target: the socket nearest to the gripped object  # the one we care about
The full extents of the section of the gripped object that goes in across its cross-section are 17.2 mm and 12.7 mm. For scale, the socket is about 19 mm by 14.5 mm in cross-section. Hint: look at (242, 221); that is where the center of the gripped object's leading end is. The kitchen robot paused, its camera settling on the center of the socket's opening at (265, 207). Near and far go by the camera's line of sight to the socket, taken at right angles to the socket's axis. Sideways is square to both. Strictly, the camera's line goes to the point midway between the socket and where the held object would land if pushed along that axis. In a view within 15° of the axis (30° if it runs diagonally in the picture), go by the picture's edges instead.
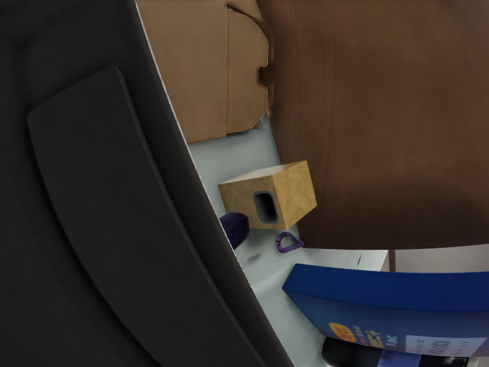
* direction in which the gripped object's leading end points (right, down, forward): [0.57, -0.36, 0.74]
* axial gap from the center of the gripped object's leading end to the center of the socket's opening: 2.17 cm
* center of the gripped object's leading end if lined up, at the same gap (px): (242, 221)
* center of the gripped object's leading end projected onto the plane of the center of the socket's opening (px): (266, 207)

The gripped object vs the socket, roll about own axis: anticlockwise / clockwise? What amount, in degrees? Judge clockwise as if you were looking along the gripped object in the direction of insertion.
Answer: 15° clockwise

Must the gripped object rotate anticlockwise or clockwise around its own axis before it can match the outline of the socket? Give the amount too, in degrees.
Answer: 15° anticlockwise

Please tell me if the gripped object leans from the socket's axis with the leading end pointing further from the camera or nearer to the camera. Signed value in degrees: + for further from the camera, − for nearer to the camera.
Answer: +4

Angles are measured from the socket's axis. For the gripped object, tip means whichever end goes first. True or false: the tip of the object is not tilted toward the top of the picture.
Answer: False

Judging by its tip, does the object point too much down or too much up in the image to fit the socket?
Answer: up
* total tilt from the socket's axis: 9°
